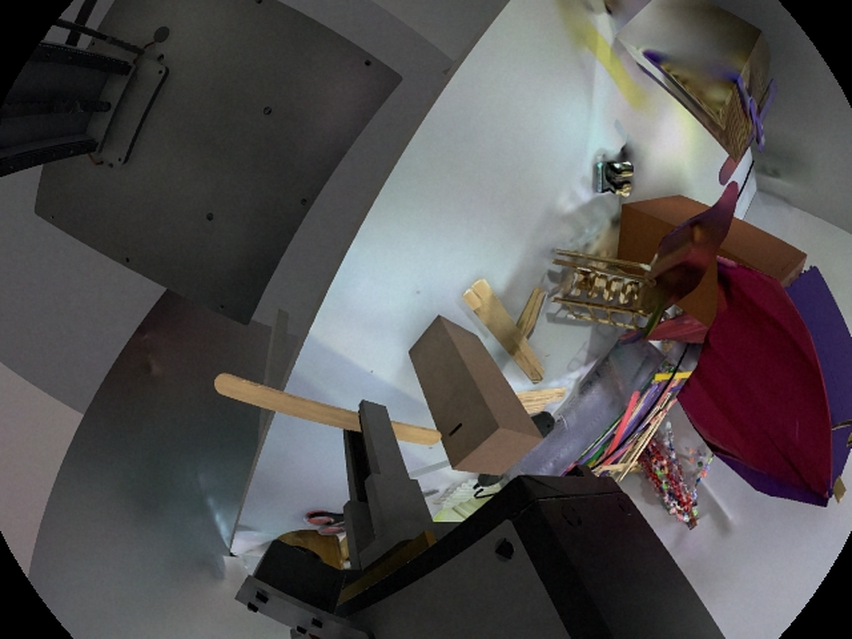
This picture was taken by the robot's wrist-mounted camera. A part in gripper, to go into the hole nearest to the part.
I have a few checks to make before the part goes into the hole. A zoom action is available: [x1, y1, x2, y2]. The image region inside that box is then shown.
[380, 360, 520, 500]
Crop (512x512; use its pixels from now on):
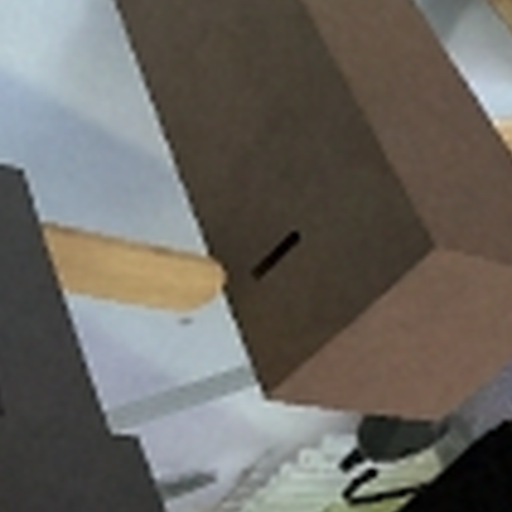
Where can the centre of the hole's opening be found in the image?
(275, 256)
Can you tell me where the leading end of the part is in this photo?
(218, 289)
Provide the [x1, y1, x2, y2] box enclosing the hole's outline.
[250, 227, 301, 283]
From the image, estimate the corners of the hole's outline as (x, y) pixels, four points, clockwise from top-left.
(250, 271), (296, 227), (301, 239), (254, 283)
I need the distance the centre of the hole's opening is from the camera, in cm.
19.0 cm
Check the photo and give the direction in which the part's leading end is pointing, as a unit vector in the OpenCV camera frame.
[0.79, 0.35, 0.50]
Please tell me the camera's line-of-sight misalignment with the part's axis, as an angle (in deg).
51
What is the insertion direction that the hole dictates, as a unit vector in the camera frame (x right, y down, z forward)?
[0.76, 0.39, 0.52]
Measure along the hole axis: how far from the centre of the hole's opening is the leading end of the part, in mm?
2.7 mm
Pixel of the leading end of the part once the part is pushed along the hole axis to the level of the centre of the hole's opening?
(230, 292)
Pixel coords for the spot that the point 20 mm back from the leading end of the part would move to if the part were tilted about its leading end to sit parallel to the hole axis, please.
(120, 265)
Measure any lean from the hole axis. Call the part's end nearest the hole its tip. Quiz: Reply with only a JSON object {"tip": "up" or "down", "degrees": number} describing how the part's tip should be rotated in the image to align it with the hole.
{"tip": "down", "degrees": 3}
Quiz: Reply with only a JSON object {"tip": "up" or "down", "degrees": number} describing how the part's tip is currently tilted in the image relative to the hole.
{"tip": "up", "degrees": 3}
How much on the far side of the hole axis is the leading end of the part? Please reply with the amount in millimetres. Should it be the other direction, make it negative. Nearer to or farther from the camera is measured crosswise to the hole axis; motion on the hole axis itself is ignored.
8.0
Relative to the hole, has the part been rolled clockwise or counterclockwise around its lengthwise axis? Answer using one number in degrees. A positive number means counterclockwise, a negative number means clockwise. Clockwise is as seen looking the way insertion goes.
11
